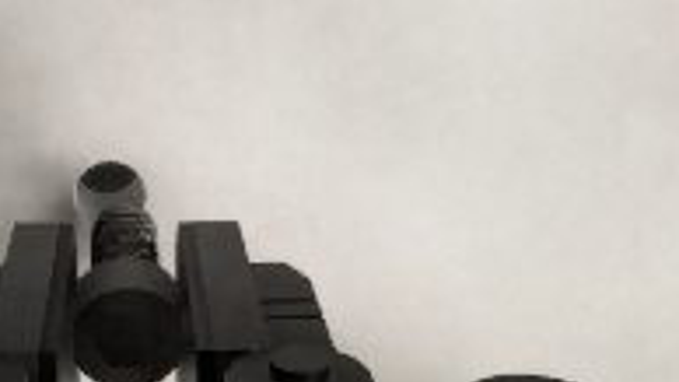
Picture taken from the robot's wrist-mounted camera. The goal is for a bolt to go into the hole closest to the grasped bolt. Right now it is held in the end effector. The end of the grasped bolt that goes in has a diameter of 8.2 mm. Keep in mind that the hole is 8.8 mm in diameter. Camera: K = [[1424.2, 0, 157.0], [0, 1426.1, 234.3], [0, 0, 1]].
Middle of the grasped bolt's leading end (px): (124, 233)
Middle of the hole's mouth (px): (109, 196)
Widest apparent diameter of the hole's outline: 70 px
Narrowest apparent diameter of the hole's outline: 65 px
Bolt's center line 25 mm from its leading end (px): (127, 326)
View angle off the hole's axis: 19.5°
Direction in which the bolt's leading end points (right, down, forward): [-0.04, -0.41, 0.91]
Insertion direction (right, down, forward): [-0.06, -0.36, 0.93]
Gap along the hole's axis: 6 mm
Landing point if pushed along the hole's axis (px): (122, 217)
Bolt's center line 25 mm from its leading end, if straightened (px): (132, 315)
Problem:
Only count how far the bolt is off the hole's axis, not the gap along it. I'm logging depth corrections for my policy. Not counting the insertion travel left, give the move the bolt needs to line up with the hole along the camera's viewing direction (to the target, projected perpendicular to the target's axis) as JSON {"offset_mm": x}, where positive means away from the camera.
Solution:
{"offset_mm": -3}
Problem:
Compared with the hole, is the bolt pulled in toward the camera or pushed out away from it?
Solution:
Pushed out
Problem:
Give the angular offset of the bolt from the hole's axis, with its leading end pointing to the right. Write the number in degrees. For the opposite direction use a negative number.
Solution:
1.4
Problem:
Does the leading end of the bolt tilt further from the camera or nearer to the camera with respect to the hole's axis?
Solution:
Nearer
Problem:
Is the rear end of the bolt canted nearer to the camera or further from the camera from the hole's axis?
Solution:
Further
